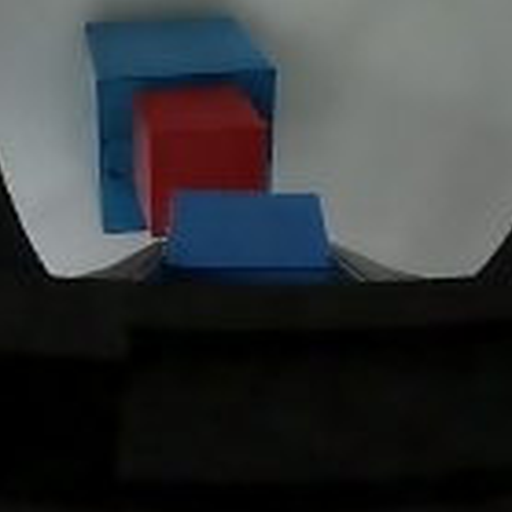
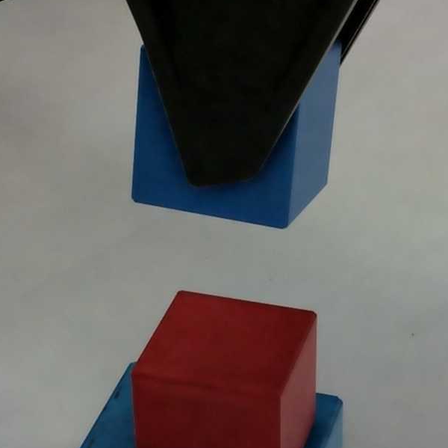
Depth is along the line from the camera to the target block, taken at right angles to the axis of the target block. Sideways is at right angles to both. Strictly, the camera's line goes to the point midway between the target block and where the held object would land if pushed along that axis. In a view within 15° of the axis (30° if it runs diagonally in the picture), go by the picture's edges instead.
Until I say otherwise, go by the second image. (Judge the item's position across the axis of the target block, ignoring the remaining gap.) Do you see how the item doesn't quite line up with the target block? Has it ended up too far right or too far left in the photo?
It's ended up too far right.
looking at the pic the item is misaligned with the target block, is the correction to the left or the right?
to the left
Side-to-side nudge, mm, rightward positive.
-1.9 mm
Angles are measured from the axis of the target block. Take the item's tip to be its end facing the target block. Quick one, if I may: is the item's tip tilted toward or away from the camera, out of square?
Toward
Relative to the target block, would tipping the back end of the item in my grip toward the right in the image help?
No
